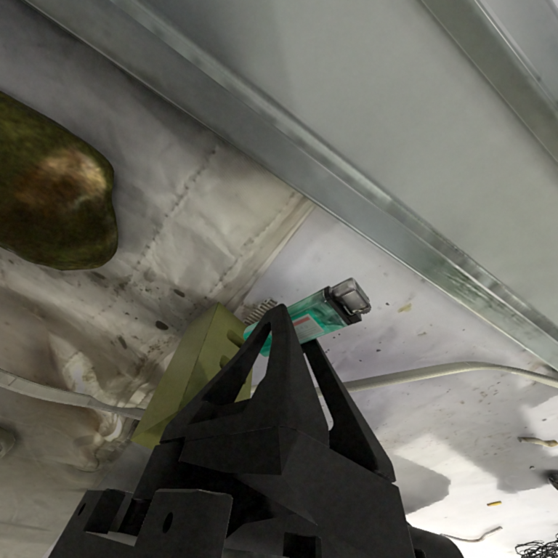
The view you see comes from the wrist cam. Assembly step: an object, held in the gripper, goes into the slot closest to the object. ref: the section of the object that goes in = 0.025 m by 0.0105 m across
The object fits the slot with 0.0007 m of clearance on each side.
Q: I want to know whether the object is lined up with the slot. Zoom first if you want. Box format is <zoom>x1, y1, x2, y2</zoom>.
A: <zoom>180, 230, 380, 430</zoom>
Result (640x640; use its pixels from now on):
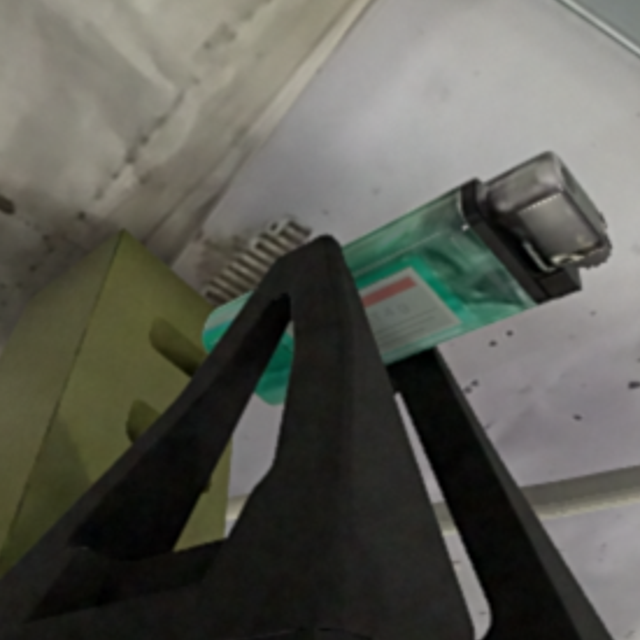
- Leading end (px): (243, 359)
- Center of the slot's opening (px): (171, 446)
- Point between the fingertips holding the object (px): (349, 285)
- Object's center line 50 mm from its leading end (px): (436, 273)
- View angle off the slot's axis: 52.7°
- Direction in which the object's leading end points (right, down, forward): [-0.75, 0.45, 0.48]
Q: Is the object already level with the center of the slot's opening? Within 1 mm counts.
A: No
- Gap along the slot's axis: 26.0 mm
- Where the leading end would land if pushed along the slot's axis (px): (156, 416)
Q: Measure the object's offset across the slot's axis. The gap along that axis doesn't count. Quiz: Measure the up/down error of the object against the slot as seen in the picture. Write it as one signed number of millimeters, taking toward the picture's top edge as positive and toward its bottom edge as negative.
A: +7.3 mm
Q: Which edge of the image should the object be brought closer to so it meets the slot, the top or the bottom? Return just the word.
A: bottom
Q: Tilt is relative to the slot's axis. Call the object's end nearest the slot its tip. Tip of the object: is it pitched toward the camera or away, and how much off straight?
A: Away, 12.0°
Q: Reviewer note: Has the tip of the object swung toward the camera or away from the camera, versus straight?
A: The tip has swung 12.0° away from the camera.
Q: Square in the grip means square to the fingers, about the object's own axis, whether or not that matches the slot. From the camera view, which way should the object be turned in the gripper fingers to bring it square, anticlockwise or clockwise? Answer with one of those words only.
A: anticlockwise
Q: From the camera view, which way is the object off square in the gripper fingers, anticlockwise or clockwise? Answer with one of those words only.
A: clockwise
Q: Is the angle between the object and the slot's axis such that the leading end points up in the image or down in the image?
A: Up
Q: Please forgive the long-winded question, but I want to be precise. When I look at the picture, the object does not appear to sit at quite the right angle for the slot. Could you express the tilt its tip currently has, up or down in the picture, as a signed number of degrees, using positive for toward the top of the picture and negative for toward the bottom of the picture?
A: +7.1°
